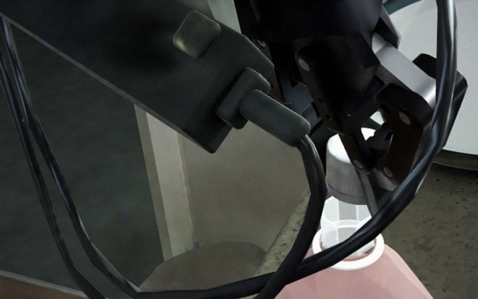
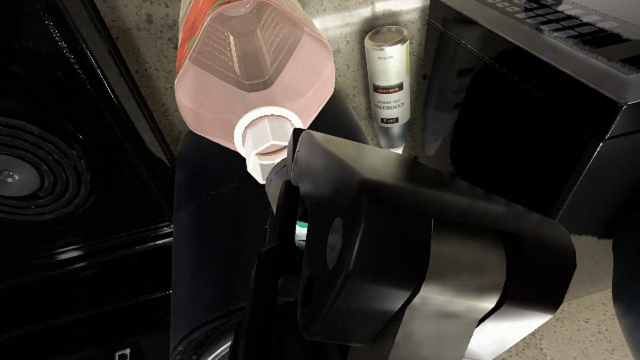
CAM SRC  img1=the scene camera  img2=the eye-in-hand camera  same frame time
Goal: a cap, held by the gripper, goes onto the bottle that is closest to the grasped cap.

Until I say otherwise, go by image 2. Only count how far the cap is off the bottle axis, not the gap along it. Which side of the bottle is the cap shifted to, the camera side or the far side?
The far side, 4 mm.
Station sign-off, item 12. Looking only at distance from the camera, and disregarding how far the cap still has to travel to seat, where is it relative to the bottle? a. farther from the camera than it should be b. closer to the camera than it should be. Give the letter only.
a
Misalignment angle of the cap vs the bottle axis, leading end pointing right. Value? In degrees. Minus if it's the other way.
-5
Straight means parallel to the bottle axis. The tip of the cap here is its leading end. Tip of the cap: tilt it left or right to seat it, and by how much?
Right by 5°
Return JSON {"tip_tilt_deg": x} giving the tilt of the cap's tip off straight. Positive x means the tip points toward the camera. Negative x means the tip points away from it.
{"tip_tilt_deg": 3}
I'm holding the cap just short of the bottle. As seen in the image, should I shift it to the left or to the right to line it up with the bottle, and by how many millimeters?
To the left, 8 mm
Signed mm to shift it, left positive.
8 mm
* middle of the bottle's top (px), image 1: (346, 209)
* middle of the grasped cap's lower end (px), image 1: (360, 184)
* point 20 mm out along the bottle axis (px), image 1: (344, 174)
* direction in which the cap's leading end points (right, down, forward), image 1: [0.03, 0.83, 0.55]
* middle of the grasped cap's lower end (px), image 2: (301, 179)
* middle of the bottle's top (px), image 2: (277, 164)
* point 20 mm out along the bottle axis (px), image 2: (285, 196)
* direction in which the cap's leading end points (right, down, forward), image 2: [-0.34, -0.66, 0.67]
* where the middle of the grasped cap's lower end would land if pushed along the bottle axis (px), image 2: (297, 166)
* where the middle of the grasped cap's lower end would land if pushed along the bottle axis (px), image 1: (361, 199)
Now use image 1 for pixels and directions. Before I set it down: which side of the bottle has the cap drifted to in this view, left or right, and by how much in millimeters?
Right, 7 millimeters
